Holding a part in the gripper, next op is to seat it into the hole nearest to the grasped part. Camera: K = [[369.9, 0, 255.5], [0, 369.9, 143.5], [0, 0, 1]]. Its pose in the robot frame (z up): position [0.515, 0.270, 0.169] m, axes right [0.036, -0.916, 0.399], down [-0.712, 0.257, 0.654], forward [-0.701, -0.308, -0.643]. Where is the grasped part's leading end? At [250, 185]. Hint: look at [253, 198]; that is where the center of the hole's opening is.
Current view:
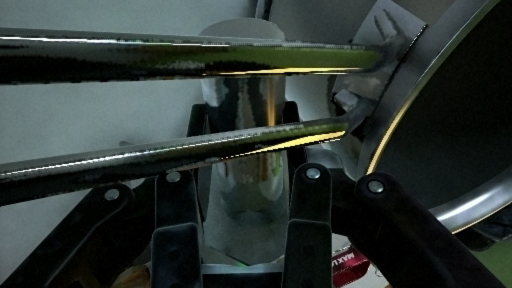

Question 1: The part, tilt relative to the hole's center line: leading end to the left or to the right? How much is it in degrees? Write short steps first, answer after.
Leading end at [250, 185]
50 mm back along its center line: [245, 108]
If it were straight, that would be at [254, 108]
The difference has a component of 9.3 px to the left
At about 2.44 px/mm, that's 9.3 / 2.44 = 3.8 mm
Its back end leans asin(3.8 / 50) = 4° that way, so its leading end points to the right
So: Right, 4°
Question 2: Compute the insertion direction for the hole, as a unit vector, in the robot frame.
[-1.00, 0.01, 0.00]
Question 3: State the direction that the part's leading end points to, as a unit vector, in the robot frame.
[-1.00, -0.06, 0.03]
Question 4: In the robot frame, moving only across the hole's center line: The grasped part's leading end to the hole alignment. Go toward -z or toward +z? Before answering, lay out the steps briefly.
Move to the right ≈ 1.9 mm, along [-0.01, -0.90, 0.43]
Move further from the camera ≈ -3.8 mm, along [0.00, -0.43, -0.90]
z: 1.9 × 0.43 + -3.8 × -0.9 = 4.2 mm
So: +z
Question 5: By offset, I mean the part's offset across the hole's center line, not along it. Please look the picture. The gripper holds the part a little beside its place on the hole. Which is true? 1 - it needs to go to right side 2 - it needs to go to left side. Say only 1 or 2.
1
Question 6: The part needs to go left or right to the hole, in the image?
Right
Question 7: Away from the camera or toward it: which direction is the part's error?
Away from the camera.
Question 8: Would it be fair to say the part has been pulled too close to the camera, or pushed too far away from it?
pushed
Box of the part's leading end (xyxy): [219, 162, 282, 212]
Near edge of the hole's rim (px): [252, 226]
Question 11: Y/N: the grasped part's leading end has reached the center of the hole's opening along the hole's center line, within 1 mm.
No
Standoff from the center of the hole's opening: 5.1 mm
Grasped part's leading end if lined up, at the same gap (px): [254, 191]
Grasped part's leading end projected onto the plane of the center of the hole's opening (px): [250, 192]
